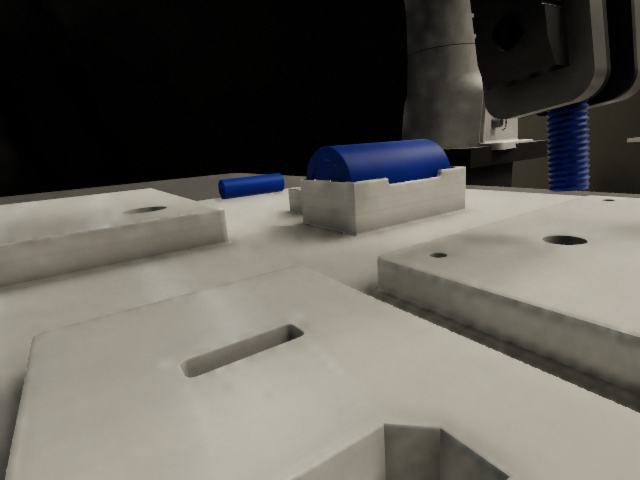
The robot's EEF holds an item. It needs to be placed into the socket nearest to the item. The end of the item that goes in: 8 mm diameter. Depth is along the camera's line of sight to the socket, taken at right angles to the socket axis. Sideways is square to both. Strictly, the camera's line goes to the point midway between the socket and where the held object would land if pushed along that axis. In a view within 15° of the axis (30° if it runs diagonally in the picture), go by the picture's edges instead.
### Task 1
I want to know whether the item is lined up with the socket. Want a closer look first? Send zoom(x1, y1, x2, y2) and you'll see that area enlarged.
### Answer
zoom(420, 60, 640, 280)
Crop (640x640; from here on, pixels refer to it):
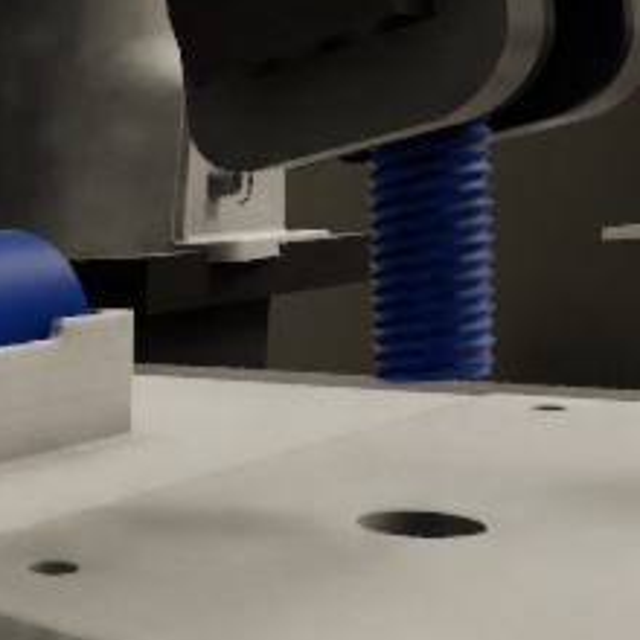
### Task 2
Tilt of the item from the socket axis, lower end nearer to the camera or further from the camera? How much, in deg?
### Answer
1 deg nearer
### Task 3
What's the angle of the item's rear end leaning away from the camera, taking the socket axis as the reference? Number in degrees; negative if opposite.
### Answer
+1
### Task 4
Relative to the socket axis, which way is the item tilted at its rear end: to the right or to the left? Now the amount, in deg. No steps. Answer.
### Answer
5 deg left
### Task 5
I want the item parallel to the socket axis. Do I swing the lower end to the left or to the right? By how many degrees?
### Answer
5 deg left
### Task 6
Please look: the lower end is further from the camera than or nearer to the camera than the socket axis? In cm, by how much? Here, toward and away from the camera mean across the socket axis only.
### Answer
0.0 cm
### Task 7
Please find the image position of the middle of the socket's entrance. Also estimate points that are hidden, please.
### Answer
(418, 522)
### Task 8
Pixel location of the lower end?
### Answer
(432, 376)
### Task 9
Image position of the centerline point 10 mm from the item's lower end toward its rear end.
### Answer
(429, 247)
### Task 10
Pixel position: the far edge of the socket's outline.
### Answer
(419, 510)
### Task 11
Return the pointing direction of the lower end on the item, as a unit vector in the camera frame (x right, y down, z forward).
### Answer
[0.14, 0.97, 0.18]
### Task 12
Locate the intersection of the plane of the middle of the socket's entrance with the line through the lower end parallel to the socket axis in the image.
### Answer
(419, 522)
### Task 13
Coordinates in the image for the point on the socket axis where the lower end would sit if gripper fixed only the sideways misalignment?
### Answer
(432, 376)
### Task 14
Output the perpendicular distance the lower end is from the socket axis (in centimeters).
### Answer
0.0
